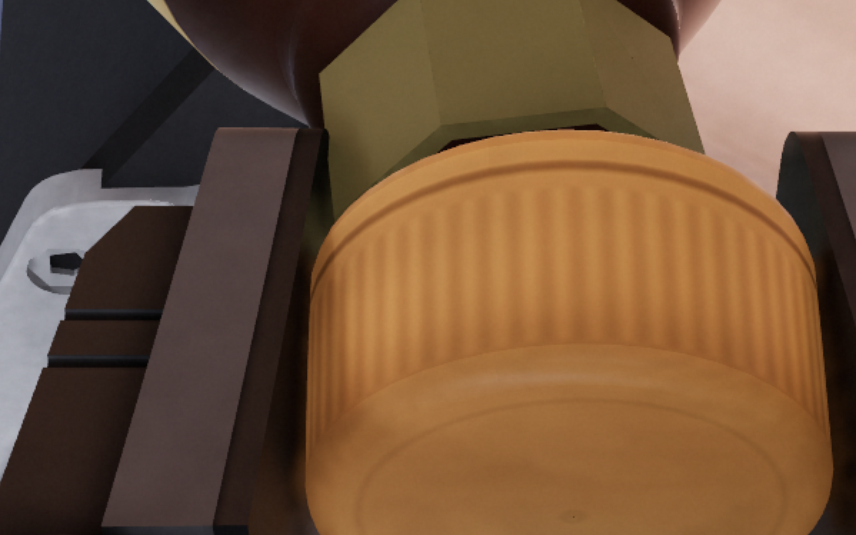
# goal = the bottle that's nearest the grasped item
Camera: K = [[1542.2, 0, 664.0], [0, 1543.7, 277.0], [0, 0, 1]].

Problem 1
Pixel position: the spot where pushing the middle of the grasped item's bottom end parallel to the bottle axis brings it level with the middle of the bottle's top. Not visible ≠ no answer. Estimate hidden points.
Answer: (549, 218)
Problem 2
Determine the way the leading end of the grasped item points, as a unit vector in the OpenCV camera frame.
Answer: [-0.06, -0.79, 0.61]
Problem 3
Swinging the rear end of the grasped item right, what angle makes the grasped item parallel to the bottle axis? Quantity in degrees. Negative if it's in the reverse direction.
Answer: 8.3
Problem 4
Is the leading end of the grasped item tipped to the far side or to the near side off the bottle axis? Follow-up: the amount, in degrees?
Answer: far side, 0.9°
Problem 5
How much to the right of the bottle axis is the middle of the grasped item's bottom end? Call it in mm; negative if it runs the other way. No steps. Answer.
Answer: 1.8
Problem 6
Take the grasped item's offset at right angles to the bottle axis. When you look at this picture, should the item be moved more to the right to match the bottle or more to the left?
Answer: left
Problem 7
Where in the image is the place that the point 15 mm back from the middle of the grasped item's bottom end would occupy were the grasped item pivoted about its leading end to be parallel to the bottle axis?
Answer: (608, 492)
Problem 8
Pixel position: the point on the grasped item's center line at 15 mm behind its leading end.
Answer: (571, 496)
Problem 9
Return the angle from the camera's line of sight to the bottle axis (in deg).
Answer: 51.4°
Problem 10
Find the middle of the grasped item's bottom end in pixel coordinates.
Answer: (565, 290)
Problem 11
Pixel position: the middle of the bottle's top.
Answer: (528, 244)
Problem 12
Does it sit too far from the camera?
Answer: No.
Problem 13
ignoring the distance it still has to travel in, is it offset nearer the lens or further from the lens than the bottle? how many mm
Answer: nearer the lens, 2.3 mm
